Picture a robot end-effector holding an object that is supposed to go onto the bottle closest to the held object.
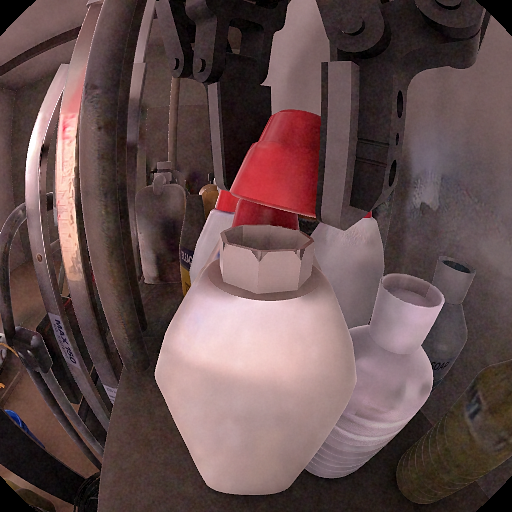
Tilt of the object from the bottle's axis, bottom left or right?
left

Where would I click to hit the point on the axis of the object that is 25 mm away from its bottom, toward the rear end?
[303, 129]

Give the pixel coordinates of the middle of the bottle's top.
[266, 235]

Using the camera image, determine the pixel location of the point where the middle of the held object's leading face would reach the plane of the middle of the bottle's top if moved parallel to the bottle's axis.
[282, 231]

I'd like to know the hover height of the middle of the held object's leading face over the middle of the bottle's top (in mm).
8 mm

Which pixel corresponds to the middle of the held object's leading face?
[284, 206]

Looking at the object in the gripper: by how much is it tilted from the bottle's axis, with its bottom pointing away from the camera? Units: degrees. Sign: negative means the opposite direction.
-4.5

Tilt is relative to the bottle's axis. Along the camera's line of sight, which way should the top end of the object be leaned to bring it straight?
Toward the camera

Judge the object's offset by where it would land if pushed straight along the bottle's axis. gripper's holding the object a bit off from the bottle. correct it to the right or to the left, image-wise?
to the left

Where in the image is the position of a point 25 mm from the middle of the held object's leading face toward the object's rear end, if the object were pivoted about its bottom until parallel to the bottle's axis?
[289, 125]

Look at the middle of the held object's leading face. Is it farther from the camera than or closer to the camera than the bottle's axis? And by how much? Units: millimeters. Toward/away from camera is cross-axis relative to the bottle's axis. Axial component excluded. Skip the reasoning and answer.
farther, 6 mm

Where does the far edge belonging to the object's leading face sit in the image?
[282, 202]

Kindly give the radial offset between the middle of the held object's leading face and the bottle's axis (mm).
8 mm
